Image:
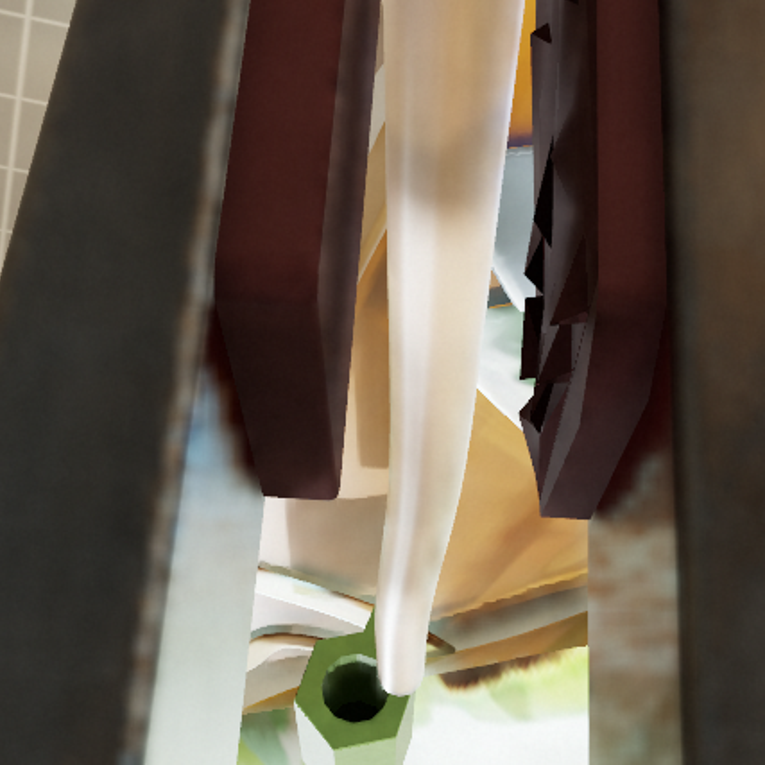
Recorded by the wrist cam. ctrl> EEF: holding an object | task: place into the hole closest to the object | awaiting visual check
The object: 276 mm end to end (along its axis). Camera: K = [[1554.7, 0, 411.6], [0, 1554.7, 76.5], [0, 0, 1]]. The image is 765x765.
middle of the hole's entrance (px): [355, 687]
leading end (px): [400, 672]
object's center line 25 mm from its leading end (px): [402, 647]
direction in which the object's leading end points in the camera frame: [-0.02, 0.51, 0.86]
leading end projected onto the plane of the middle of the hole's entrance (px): [399, 704]

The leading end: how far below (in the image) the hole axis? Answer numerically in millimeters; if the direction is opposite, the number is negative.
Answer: 3

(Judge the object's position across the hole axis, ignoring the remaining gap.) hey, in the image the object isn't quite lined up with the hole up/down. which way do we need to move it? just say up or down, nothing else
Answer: up

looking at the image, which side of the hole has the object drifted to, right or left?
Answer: right

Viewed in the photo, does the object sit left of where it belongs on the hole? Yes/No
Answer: No

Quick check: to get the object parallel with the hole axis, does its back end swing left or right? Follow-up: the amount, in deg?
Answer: 0°

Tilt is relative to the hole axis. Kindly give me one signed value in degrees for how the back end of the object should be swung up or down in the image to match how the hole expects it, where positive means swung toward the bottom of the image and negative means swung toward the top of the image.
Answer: -6°

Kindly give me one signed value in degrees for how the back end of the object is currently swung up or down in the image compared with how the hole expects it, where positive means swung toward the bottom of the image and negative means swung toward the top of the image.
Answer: +6°
